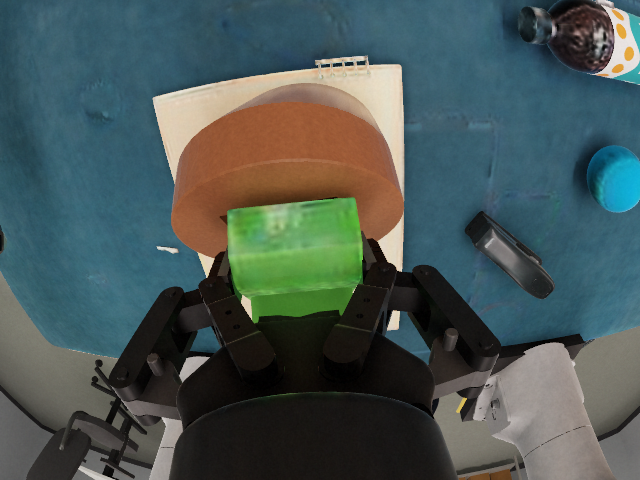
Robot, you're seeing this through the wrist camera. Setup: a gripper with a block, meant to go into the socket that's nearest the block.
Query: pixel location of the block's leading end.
(294, 224)

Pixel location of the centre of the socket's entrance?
(288, 229)

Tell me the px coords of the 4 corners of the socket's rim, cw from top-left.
(218, 216), (337, 196), (344, 240), (254, 254)

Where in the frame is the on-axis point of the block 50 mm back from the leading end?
(302, 313)

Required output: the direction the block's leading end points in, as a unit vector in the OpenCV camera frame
[-0.11, -0.94, 0.31]

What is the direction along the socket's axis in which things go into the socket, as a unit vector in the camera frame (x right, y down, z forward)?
[-0.11, -0.92, 0.38]

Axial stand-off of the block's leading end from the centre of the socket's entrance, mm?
3 mm

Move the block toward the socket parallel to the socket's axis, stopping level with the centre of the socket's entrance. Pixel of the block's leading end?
(294, 220)

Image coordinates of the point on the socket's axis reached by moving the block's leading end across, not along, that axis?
(289, 234)

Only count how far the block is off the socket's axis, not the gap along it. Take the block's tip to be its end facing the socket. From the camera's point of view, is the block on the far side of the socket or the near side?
The near side

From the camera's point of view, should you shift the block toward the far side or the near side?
The far side

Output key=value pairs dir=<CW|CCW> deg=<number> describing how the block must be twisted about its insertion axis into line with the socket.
dir=CCW deg=7.8

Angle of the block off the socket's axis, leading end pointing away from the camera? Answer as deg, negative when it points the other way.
-3.8

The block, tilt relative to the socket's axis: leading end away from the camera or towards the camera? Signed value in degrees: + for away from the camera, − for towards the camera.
-3.8

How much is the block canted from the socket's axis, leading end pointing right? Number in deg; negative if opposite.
-0.3
